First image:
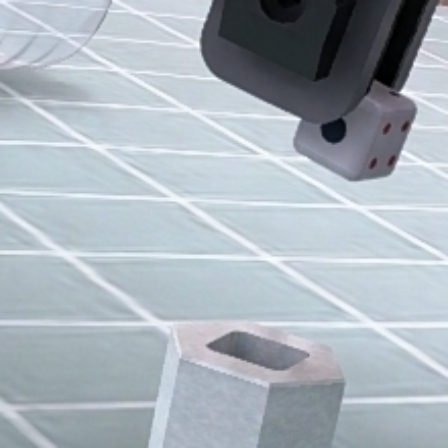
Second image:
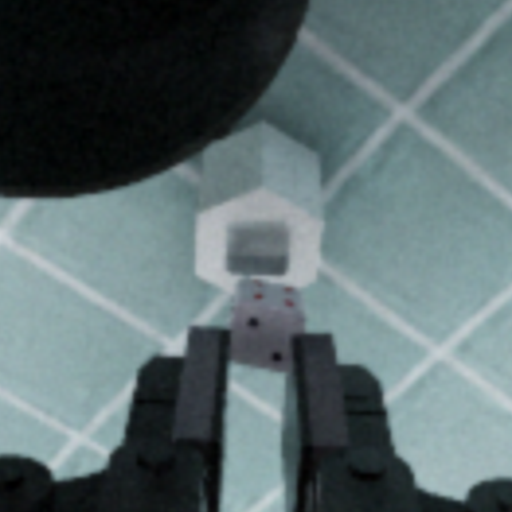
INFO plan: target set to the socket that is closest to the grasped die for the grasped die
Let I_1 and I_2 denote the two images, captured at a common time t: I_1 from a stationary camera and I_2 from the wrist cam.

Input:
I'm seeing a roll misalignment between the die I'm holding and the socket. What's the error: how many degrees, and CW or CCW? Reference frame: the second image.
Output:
10° CW

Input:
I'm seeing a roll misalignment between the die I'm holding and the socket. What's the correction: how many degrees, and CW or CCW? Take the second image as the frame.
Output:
10° CCW

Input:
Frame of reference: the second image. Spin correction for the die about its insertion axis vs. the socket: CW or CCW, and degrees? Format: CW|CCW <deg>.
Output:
CCW 10

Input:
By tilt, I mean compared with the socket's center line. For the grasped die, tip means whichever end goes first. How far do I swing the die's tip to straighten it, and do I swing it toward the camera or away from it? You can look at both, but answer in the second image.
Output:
9°, toward the camera

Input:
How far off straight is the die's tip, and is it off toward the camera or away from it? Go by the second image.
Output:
9°, away from the camera

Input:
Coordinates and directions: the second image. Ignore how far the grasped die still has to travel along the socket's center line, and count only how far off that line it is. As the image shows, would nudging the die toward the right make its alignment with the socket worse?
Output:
Yes

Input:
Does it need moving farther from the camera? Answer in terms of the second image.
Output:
Yes.

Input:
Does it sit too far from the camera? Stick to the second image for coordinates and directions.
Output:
No.

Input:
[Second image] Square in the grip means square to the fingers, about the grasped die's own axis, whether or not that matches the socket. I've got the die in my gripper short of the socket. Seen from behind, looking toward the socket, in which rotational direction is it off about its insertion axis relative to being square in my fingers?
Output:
Clockwise
